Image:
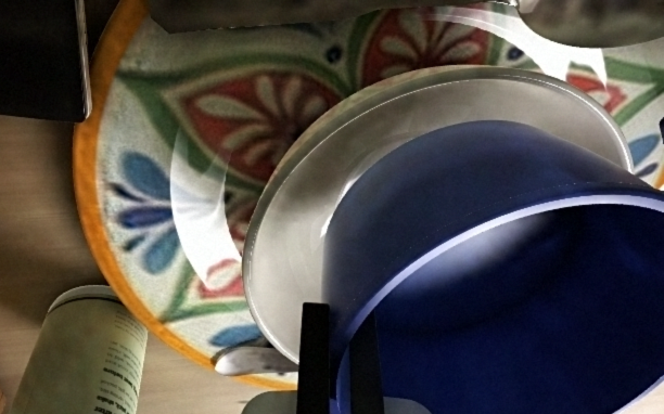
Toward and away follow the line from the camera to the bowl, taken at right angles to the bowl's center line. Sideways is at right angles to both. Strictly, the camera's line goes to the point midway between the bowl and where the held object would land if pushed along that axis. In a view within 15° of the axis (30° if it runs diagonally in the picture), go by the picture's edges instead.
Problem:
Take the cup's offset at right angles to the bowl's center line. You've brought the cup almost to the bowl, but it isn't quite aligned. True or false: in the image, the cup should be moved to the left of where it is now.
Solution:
True
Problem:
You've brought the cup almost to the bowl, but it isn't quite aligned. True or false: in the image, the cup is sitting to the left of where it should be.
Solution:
False
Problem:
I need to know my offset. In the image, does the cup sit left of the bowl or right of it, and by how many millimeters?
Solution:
Right of it, 8.2 mm
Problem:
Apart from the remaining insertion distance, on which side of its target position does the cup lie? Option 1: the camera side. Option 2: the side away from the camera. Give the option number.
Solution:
1
